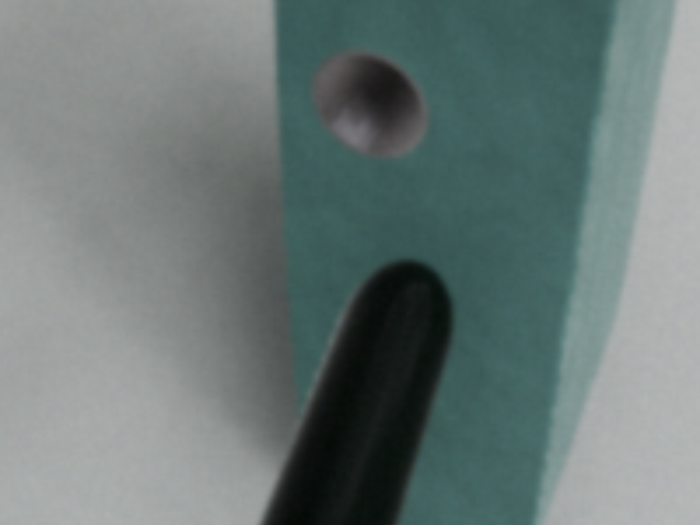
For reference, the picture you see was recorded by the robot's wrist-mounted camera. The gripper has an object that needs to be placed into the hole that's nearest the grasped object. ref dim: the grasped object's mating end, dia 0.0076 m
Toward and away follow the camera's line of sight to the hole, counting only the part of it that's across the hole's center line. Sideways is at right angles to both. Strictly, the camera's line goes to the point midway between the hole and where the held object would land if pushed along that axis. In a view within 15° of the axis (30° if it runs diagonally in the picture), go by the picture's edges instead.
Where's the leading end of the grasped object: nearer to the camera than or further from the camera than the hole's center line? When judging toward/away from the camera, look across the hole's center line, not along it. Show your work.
Leading end at [416, 272], hole at [369, 105]
Gap along the axis ≈ 11.3 mm
Pushed straight in, it lands at [468, 180]
Its miss has a component of 7.8 px further from the camera
Scale that way ≈ 9.87 px/mm
Offset = 7.8 / 9.87 = 0.8 mm
Answer: further

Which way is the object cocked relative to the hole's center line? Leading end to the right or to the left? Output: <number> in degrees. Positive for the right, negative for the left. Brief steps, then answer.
Leading end at [416, 272]
10 mm back along its center line: [380, 375]
If it were straight, that would be at [362, 369]
The difference has a component of 17.9 px to the right
At about 15.61 px/mm, that's 17.9 / 15.61 = 1.1 mm
Its tail end leans asin(1.1 / 10) = 6° that way, so its leading end points to the left
Answer: -6

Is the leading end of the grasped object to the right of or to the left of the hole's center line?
right

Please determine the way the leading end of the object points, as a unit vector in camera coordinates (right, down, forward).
[0.13, -0.60, 0.79]

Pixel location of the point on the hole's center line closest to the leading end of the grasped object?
[306, 190]
